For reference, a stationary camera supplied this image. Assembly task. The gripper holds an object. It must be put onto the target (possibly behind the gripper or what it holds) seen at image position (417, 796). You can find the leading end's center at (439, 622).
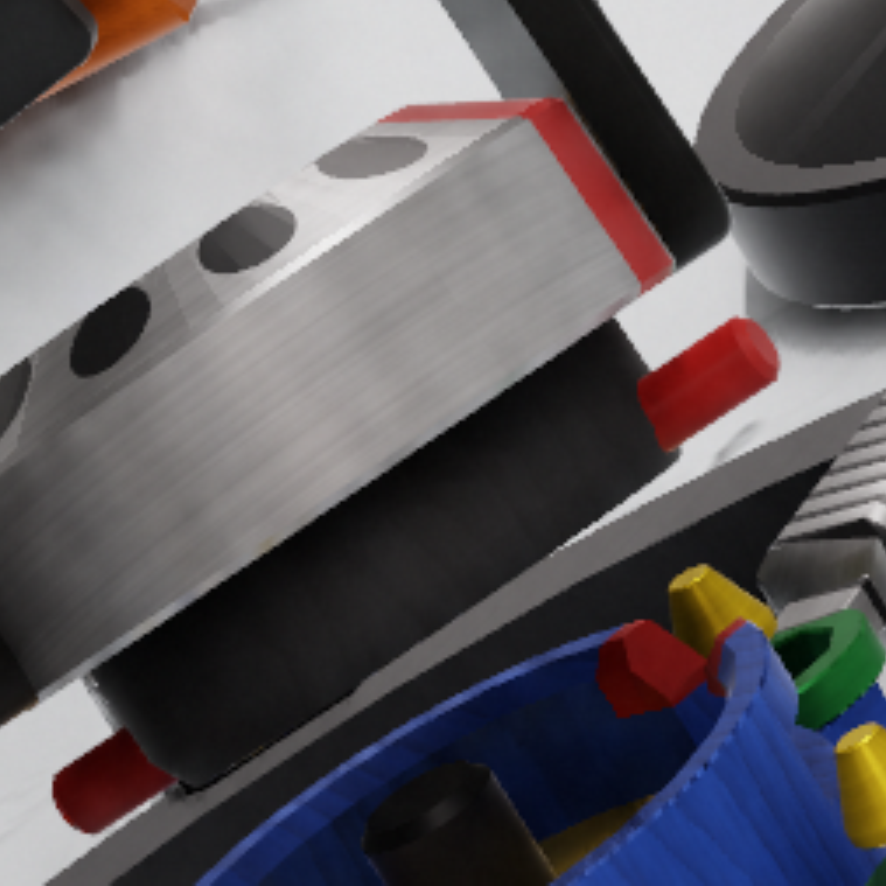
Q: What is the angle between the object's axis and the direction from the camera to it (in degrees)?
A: 89°
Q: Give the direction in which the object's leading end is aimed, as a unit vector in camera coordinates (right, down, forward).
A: [0.56, 0.83, -0.01]
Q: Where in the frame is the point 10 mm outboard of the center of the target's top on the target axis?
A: (353, 693)
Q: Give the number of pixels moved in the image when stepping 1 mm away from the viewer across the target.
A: 3.7
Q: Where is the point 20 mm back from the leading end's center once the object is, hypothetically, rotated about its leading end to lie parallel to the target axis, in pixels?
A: (309, 413)
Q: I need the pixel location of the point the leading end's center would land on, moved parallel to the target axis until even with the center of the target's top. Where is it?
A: (511, 738)
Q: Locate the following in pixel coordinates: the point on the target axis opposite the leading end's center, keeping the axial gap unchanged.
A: (344, 680)
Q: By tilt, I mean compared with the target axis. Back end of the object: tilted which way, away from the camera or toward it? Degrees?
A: Away from the camera, 15°
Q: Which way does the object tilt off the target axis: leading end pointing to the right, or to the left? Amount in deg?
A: Right, 2°
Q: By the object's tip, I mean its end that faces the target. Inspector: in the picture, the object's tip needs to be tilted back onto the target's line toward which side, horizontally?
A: Left
